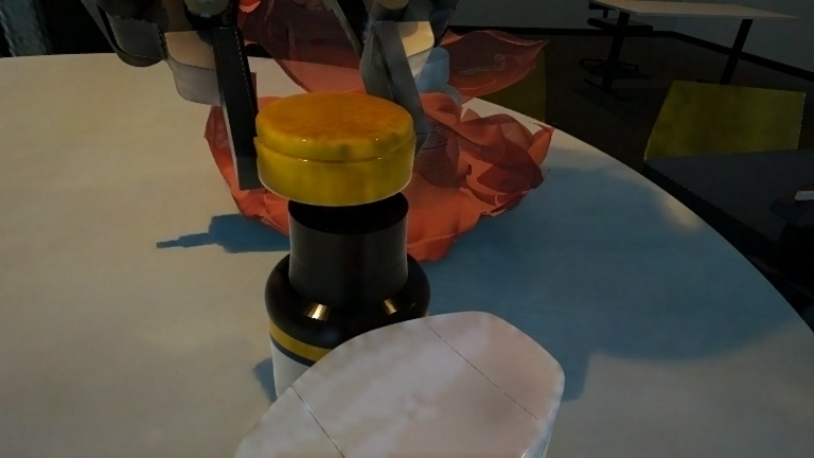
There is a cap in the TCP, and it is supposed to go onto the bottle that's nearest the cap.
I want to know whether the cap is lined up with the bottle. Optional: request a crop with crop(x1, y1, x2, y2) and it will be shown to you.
crop(260, 90, 500, 330)
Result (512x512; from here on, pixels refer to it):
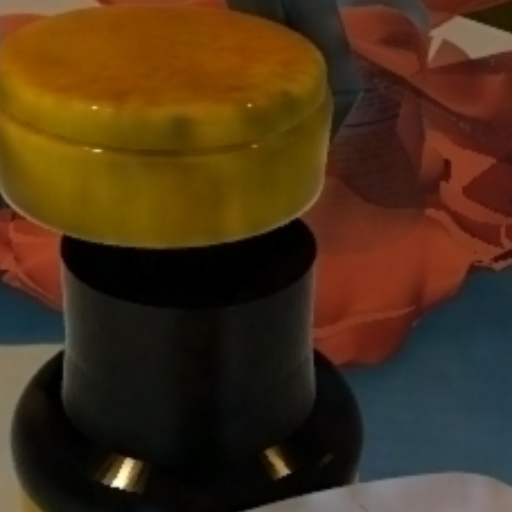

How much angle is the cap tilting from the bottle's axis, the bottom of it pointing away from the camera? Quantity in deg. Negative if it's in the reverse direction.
0

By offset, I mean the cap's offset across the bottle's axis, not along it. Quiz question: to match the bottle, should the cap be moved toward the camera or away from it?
Toward it

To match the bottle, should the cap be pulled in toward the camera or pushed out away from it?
Pulled in

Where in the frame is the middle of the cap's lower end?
x=163, y=169

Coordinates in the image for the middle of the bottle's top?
x=190, y=241

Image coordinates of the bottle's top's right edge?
x=317, y=240

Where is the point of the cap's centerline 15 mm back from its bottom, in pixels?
x=161, y=52

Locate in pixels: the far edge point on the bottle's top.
x=188, y=185

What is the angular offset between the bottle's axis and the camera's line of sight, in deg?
62°

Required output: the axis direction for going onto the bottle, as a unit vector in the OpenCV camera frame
[-0.05, 0.85, 0.52]

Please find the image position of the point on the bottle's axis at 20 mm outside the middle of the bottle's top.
x=189, y=86

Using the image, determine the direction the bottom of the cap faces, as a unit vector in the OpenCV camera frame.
[-0.06, 0.85, 0.52]

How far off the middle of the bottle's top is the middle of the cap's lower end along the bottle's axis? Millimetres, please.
7.2 mm

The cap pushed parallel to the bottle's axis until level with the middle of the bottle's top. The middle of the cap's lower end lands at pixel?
x=164, y=221

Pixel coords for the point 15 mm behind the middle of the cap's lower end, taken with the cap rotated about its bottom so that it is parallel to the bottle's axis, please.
x=161, y=51
